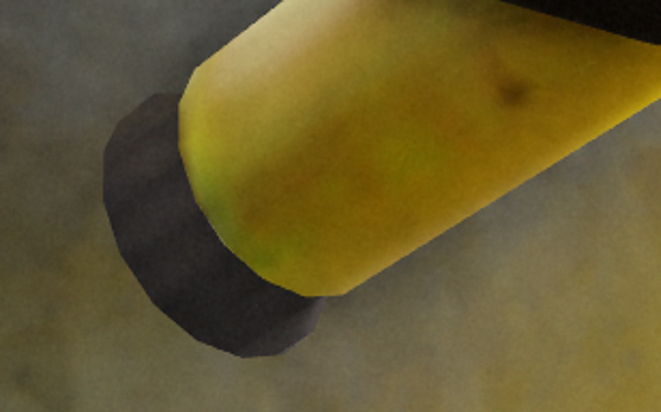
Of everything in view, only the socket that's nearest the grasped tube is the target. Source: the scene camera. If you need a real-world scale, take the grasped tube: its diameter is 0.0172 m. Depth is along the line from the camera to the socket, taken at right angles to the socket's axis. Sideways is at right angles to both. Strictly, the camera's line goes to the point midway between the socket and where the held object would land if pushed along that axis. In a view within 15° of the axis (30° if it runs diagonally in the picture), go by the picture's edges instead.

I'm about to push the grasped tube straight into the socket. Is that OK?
Yes. It's lined up and straight, so slide it straight in.
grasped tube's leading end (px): (277, 177)
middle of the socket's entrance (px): (219, 223)
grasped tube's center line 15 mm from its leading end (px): (438, 65)
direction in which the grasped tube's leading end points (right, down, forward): [-0.60, 0.31, 0.74]
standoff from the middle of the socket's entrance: 6 mm
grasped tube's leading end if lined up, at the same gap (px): (279, 182)
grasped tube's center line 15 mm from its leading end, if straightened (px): (436, 66)
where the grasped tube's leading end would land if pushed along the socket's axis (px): (217, 219)
